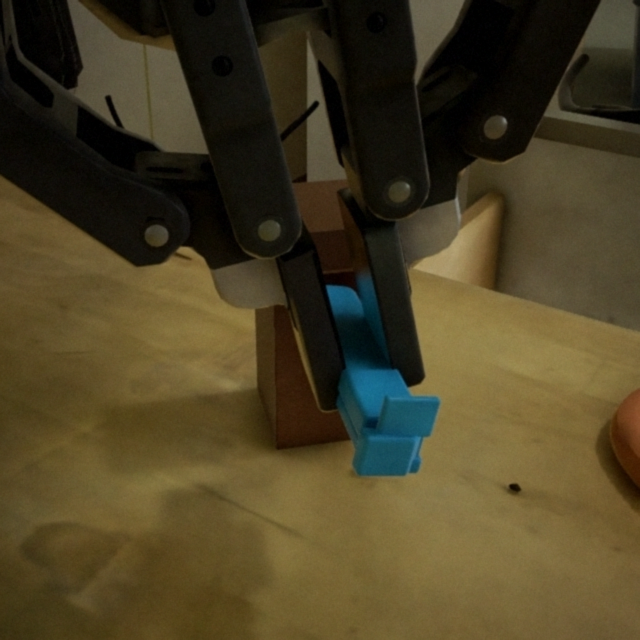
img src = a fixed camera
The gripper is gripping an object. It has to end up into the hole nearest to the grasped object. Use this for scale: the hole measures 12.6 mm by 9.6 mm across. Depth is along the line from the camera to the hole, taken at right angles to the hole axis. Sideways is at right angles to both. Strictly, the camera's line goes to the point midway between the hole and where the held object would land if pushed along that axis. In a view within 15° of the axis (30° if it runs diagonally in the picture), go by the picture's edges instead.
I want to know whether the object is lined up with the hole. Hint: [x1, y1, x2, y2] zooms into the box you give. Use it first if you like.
[230, 240, 400, 410]
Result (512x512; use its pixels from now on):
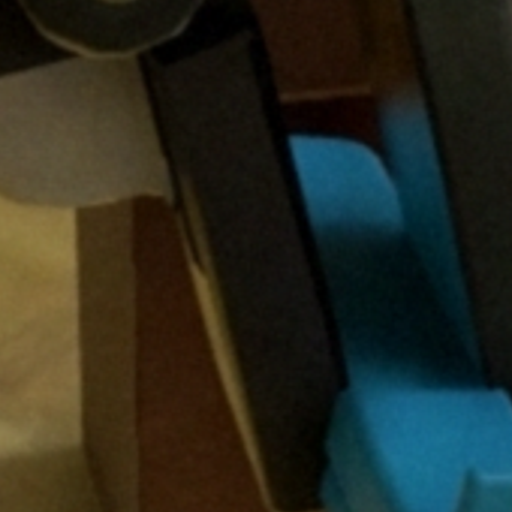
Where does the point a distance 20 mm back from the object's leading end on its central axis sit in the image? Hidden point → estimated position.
(350, 317)
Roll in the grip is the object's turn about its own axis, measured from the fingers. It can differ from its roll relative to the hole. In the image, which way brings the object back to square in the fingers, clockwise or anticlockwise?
anticlockwise
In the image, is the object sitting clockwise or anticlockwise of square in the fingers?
clockwise
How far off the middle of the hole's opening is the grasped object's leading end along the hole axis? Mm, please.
7.3 mm
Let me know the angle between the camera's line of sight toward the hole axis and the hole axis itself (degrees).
31.5
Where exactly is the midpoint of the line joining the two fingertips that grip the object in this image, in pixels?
(399, 403)
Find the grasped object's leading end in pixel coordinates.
(285, 184)
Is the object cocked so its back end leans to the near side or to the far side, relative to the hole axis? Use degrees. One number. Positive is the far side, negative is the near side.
-0.4
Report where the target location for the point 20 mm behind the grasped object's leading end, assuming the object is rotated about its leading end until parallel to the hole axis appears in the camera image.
(352, 318)
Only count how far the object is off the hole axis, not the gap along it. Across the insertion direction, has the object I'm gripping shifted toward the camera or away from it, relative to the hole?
It has shifted toward the camera.
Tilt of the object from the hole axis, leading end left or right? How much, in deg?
0.4° right
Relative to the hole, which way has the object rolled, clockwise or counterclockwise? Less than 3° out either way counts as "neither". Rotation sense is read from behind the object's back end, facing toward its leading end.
clockwise
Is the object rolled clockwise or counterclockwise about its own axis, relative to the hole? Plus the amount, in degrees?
10.3° clockwise
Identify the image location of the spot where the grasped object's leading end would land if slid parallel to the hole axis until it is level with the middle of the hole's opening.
(263, 140)
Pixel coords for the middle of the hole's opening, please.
(325, 151)
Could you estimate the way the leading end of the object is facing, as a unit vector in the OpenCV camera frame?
[-0.22, -0.49, 0.85]
